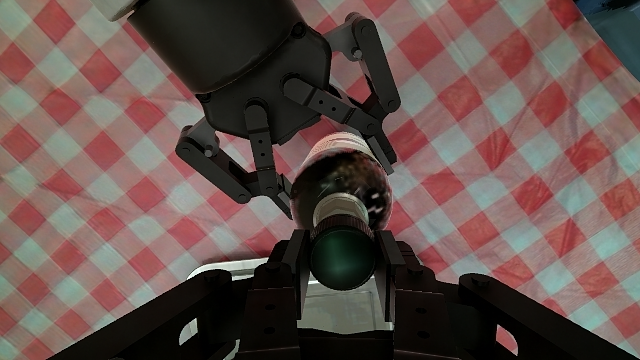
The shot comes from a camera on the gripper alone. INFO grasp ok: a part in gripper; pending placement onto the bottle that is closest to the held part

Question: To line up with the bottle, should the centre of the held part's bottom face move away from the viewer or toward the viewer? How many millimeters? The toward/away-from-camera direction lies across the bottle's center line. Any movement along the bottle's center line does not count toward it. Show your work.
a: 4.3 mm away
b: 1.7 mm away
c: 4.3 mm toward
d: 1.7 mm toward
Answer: Leading end at (342, 244), bottle at (340, 230)
Gap along the axis ≈ 6.4 mm
Pushed straight on, it lands at (342, 238)
Its miss has a component of 8.5 px away from the viewer
Scale that way ≈ 1.98 px/mm
Offset = 8.5 / 1.98 = 4.3 mm
Final answer: c

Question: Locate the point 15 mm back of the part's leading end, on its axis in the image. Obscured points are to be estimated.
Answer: (342, 257)

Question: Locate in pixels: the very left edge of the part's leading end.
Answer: (309, 244)

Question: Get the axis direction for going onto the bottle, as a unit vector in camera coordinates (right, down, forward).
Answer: [0.06, -0.22, 0.97]

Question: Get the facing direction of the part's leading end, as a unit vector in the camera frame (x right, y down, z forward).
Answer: [0.05, -0.20, 0.98]

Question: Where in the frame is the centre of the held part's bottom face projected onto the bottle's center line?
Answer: (340, 235)

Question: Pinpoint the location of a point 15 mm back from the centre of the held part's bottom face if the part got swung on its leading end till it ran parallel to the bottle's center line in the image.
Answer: (342, 258)
